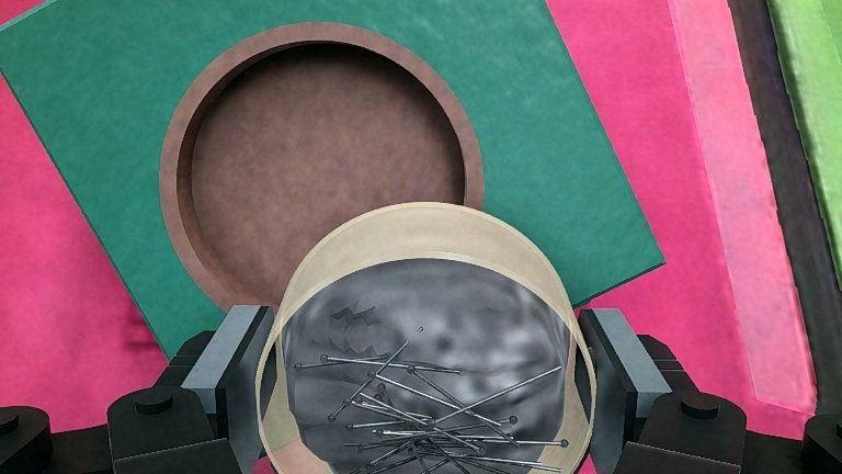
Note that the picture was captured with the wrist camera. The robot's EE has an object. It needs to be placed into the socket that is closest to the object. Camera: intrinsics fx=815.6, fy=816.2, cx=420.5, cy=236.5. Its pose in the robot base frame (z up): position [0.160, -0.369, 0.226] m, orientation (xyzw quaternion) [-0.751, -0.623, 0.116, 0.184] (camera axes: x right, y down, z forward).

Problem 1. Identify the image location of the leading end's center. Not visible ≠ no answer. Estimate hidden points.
x=425, y=339
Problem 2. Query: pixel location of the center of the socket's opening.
x=321, y=189
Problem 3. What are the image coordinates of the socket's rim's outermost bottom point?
x=324, y=330
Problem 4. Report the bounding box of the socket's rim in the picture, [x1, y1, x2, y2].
[176, 40, 466, 329]
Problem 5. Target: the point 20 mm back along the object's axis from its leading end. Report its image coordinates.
x=425, y=395
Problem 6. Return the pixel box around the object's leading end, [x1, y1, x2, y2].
[278, 201, 572, 461]
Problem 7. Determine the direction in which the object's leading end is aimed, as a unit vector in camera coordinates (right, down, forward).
[0.01, -0.36, 0.93]
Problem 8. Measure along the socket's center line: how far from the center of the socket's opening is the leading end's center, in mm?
Hard to tell when looking along the axis: probably 1 to 19 mm. A side view would help.
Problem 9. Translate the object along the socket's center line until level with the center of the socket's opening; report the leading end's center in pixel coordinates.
x=426, y=323
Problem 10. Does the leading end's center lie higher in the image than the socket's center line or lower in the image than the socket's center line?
Lower
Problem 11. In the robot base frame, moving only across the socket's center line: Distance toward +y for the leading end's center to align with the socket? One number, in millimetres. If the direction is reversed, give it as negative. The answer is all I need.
-17.4
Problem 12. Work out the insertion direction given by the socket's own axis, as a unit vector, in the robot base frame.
[-0.55, 0.17, -0.82]
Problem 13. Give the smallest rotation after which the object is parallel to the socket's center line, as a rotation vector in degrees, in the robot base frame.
[-2, -11, -1]
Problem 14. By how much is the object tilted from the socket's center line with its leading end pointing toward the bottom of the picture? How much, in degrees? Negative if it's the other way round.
-11
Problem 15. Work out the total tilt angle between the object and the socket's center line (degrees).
11°
